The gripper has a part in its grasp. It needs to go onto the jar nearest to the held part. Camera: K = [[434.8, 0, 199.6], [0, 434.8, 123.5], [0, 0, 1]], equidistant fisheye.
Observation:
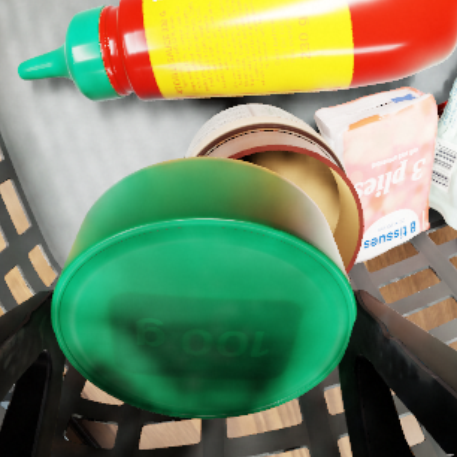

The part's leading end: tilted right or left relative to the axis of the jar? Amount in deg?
right, 1°
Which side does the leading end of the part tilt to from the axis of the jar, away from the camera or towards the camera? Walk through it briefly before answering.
Leading end at (204, 274)
20 mm back along its center line: (203, 331)
If it were straight, that would be at (202, 317)
The difference has a component of 14.9 px away from the camera
At about 3.64 px/mm, that's 14.9 / 3.64 = 4.1 mm
Its tail end leans asin(4.1 / 20) = 12° that way, so its leading end points towards the camera
=> towards
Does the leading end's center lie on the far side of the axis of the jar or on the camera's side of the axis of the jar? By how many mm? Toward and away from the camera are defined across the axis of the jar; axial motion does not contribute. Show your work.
Leading end at (204, 274), jar at (273, 237)
Gap along the axis ≈ 23.8 mm
Pushed straight on, it lands at (206, 236)
Its miss has a component of 9.5 px towards the camera
Scale that way ≈ 2.93 px/mm
Offset = 9.5 / 2.93 = 3.2 mm
=> camera's side, 3.2 mm
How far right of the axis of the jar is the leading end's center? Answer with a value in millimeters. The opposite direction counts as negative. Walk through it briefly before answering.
Leading end at (204, 274), jar at (273, 237)
Gap along the axis ≈ 23.8 mm
Pushed straight on, it lands at (206, 236)
Its miss has a component of 66.1 px left
Scale that way ≈ 3.25 px/mm
Offset = 66.1 / 3.25 = 20.3 mm
=> -20.3
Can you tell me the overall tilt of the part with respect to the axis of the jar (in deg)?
12°
